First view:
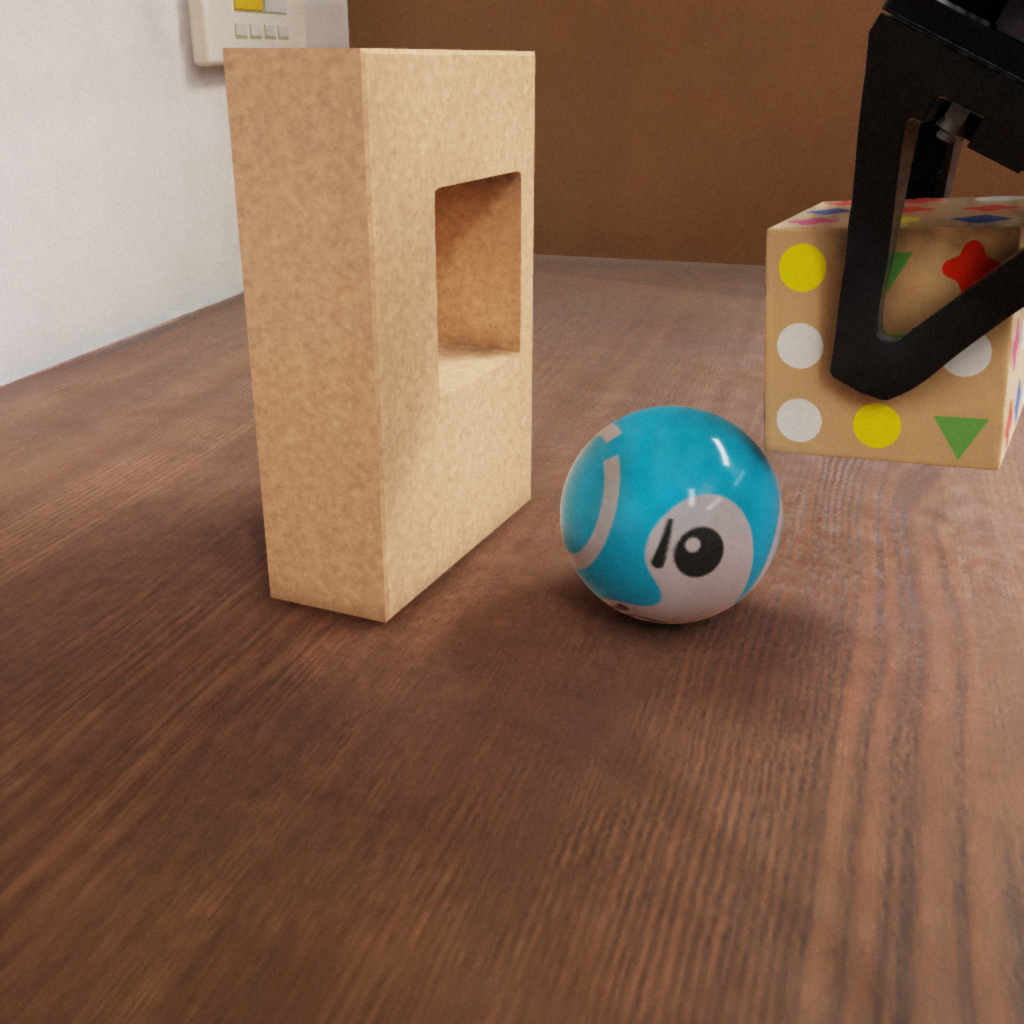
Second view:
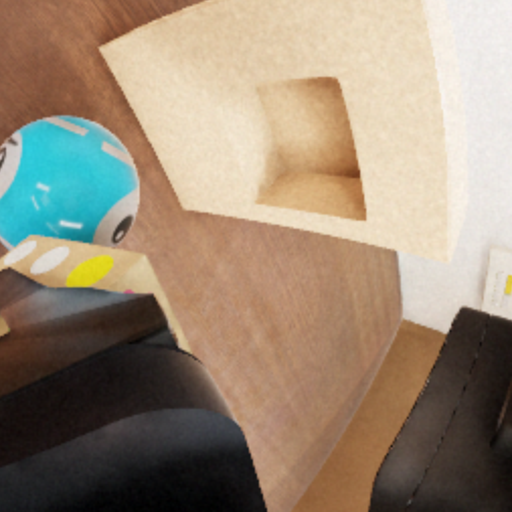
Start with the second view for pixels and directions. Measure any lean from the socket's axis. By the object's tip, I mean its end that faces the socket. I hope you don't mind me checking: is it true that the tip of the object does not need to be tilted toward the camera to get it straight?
No

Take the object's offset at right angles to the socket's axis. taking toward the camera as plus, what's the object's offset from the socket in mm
-5.4 mm
